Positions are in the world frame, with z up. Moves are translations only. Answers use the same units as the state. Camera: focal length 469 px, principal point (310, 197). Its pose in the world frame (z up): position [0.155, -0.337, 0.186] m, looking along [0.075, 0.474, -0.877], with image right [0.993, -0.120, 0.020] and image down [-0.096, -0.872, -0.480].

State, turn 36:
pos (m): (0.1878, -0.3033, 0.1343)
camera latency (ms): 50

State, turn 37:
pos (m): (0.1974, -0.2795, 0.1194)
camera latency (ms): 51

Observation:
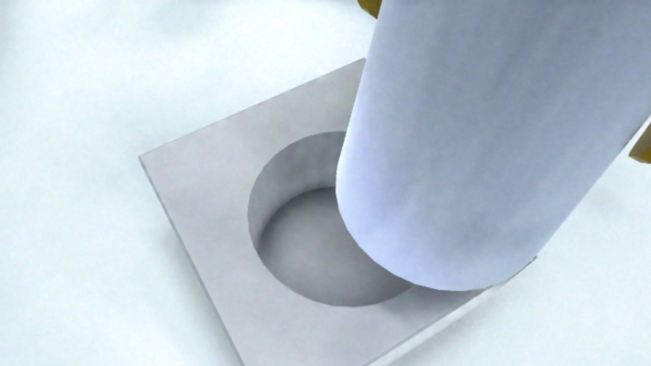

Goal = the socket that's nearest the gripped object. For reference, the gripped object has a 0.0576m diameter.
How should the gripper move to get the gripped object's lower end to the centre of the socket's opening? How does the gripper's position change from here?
(-0.0238, 0.0064, -0.0196)
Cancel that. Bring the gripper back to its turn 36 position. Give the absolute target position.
(0.1878, -0.3033, 0.1343)
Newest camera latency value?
51 ms
